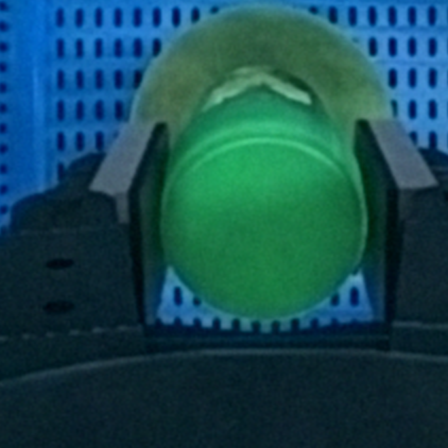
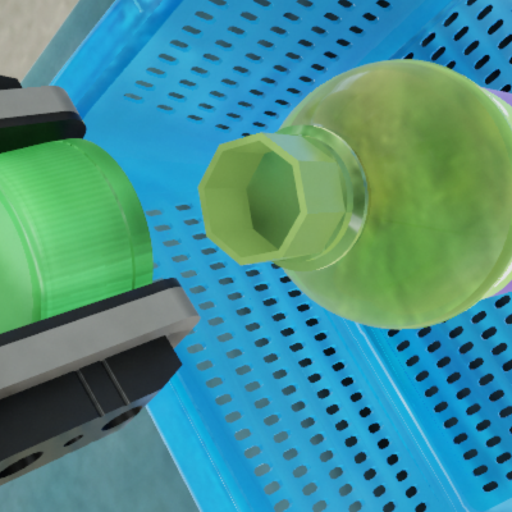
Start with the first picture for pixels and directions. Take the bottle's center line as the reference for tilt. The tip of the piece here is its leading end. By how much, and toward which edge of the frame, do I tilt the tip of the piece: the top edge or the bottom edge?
16° toward the bottom edge

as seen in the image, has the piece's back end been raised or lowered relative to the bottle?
it's been lowered.

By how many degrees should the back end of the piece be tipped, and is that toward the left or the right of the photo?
2°, toward the left.

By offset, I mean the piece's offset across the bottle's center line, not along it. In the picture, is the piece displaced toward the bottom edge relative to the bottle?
Yes

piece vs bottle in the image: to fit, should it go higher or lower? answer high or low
high

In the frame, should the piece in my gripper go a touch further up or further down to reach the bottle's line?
up

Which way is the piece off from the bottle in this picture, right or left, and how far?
Right, 1 mm

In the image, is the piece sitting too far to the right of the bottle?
Yes
